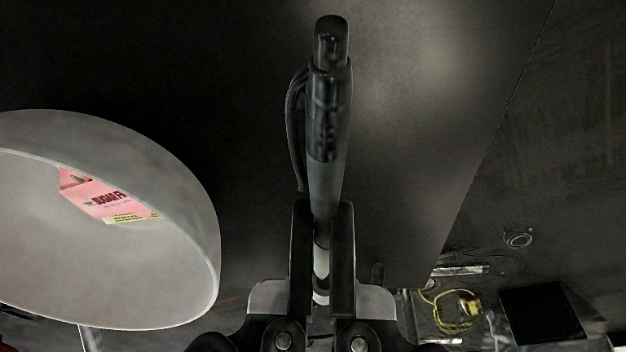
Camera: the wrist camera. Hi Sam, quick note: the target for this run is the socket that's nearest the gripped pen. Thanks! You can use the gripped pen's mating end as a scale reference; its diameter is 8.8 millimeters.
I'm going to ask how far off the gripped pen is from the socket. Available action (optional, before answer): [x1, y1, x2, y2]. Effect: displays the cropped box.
[280, 230, 380, 330]
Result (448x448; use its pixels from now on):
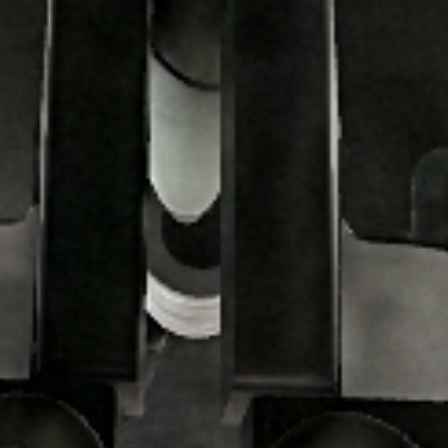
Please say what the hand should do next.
Swing the gripped pen's back end 4.3° down in the image, pivoting on its leading end. Shift the gripped pen 2.3 mm right and 2.3 mm up in the image. Then guide it straight in.
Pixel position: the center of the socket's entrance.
x=201, y=227
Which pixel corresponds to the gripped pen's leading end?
x=186, y=206
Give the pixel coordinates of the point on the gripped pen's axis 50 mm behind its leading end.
x=192, y=49
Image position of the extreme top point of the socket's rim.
x=200, y=186
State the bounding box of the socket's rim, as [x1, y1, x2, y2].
[160, 186, 241, 269]
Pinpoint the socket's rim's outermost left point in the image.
x=160, y=227
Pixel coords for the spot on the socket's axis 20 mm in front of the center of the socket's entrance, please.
x=204, y=195
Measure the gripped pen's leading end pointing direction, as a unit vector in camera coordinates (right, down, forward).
[0.01, 0.54, 0.84]
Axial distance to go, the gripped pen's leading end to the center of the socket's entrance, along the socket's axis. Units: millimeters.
Can't tell exactly when looking along the axis: about 10 to 32 mm. A look from the side would settle it.
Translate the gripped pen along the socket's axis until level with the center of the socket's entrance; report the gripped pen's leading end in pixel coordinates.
x=184, y=245
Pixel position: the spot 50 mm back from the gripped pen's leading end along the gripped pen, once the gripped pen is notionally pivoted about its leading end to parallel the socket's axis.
x=193, y=89
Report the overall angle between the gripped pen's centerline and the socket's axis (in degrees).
4.3°
